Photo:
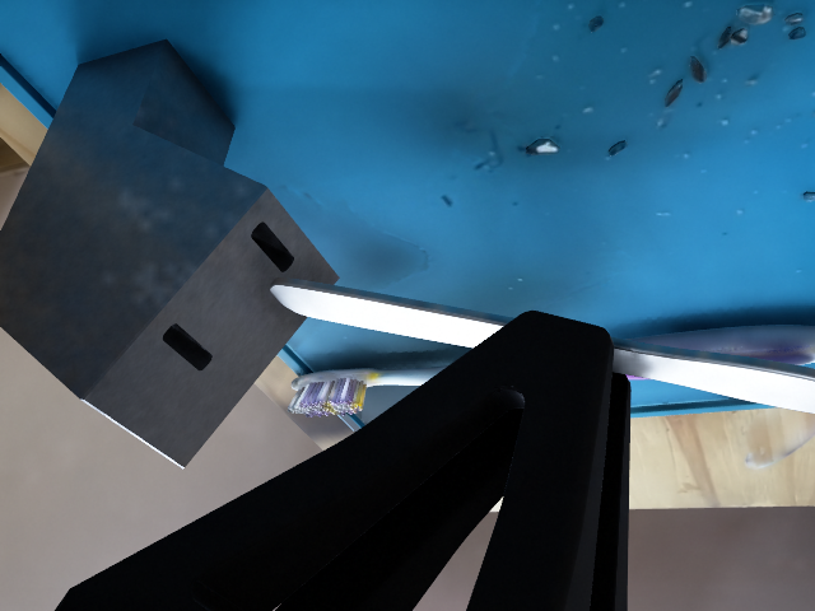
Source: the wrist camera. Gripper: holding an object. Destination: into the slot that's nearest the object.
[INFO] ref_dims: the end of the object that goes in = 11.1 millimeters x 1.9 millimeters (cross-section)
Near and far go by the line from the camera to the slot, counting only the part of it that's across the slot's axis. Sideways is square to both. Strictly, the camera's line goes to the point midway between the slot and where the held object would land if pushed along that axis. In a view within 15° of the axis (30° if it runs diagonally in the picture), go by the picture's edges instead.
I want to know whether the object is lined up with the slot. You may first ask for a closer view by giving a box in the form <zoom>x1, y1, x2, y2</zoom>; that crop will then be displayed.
<zoom>230, 210, 470, 450</zoom>
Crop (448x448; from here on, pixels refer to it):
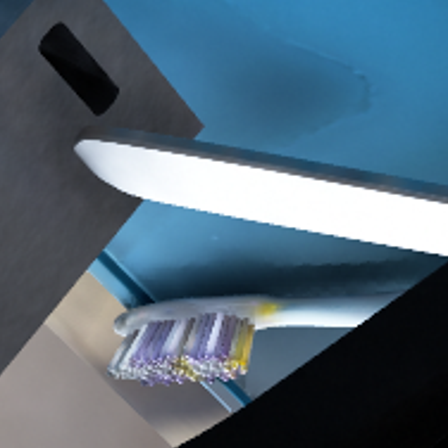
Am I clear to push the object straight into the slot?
No. Swing the object's back end 14 degrees down in the image, pivoting on its leading end. Twist it 4 degrees counterclockwise, as seen from its back end. Move the object 8 mm up in the image and 3 mm closer to the camera. Then push it straight in.
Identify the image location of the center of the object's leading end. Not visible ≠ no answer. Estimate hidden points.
(84, 155)
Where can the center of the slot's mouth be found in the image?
(80, 70)
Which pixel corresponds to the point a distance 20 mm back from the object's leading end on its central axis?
(229, 181)
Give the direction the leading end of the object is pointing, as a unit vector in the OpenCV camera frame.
[-0.79, -0.14, 0.59]
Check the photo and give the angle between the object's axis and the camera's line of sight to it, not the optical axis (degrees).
45
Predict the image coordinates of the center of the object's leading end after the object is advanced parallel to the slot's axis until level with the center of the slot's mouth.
(63, 143)
